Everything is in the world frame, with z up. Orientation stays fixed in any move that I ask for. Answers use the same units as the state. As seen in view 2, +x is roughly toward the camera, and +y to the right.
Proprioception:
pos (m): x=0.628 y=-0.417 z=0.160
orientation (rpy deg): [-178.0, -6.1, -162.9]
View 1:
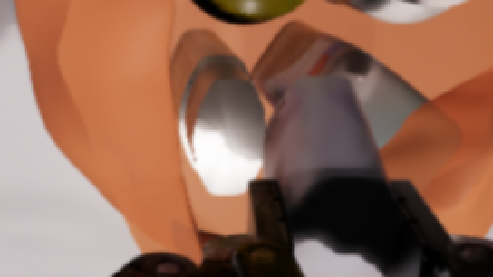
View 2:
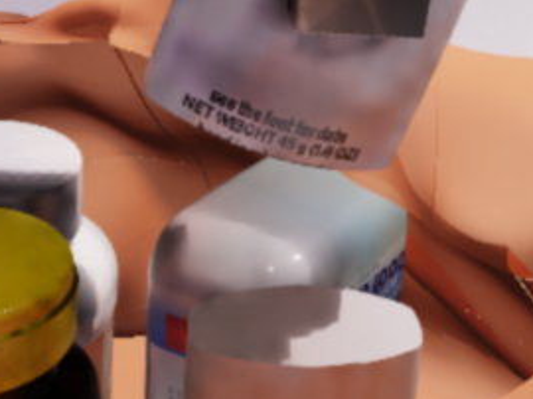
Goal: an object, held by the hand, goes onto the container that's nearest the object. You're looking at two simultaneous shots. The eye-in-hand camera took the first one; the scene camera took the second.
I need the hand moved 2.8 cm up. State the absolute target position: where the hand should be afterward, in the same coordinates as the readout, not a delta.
x=0.628 y=-0.417 z=0.188

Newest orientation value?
[-178.0, -6.1, -162.9]
